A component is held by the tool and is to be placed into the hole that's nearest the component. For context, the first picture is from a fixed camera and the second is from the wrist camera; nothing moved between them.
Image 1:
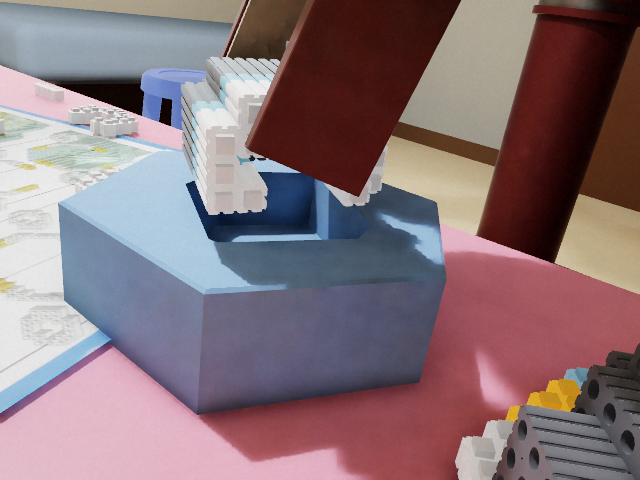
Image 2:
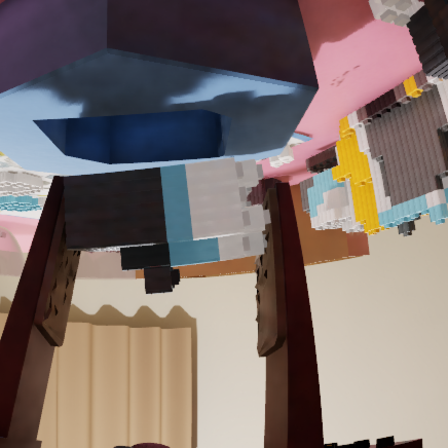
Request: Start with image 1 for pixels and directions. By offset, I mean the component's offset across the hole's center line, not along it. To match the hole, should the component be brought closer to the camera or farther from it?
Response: Farther
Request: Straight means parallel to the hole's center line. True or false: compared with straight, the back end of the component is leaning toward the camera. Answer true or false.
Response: true
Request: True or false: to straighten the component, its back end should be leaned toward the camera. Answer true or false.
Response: false
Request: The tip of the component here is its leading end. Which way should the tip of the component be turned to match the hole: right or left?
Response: Left
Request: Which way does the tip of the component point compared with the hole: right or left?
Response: Right
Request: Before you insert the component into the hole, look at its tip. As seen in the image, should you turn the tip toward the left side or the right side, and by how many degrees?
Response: The left side, 2.3 degrees
